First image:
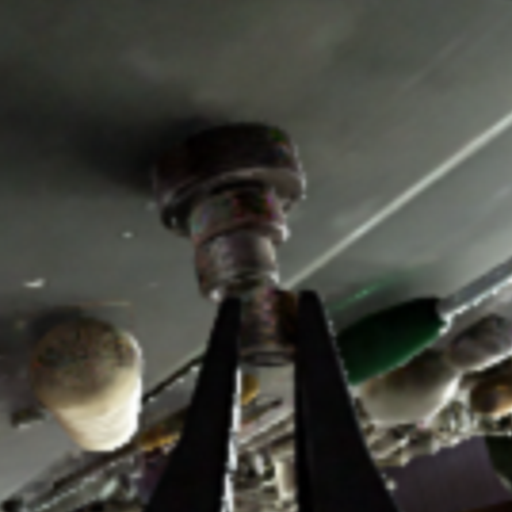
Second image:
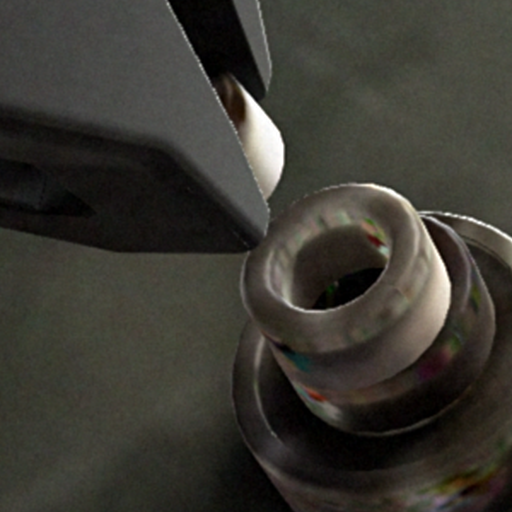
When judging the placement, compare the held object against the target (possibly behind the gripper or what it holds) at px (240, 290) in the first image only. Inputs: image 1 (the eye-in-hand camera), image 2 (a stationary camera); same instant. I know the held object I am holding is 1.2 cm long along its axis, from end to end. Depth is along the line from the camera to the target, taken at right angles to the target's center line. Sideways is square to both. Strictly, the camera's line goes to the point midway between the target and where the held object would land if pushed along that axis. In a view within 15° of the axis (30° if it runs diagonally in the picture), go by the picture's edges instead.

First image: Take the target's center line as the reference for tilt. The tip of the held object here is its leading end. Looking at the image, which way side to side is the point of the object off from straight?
Right

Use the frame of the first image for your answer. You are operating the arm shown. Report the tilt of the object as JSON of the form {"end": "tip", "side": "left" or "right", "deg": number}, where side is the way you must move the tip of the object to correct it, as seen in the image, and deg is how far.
{"end": "tip", "side": "left", "deg": 14}

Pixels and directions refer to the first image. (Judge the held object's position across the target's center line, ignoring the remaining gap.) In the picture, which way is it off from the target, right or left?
right

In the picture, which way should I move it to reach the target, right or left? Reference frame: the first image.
left

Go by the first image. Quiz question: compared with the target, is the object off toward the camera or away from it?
Toward it

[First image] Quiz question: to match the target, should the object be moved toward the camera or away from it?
Away from it
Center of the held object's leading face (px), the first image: [269, 296]
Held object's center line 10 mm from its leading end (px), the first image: [268, 349]
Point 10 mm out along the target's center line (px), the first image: [252, 338]
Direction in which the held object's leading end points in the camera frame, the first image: [0.02, -0.95, 0.30]
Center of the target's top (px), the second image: [328, 254]
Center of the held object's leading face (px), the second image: [223, 171]
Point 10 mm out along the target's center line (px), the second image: [286, 181]
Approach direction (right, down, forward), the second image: [0.21, 0.64, 0.74]
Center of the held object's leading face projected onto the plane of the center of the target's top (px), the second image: [246, 210]
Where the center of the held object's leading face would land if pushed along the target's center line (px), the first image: [262, 269]
